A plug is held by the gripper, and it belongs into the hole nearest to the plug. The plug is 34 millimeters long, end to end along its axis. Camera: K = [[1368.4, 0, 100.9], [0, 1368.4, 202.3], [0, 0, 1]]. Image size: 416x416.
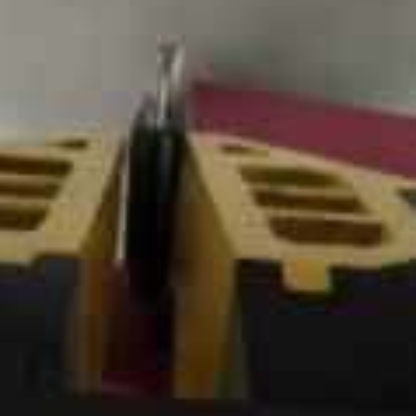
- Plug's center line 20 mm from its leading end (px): (157, 162)
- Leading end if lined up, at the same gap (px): (172, 310)
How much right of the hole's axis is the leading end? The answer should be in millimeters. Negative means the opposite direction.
-3.5
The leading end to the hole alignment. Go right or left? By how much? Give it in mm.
3.5 mm right
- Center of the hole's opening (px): (171, 320)
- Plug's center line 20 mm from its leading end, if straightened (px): (158, 160)
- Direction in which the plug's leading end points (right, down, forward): [-0.05, 0.82, 0.57]
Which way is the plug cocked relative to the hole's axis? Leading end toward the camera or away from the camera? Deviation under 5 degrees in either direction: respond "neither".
neither
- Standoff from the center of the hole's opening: 1.6 mm
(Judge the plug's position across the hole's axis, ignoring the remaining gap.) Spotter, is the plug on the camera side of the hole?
No
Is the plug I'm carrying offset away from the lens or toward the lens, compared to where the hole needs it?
It's offset away from the lens.
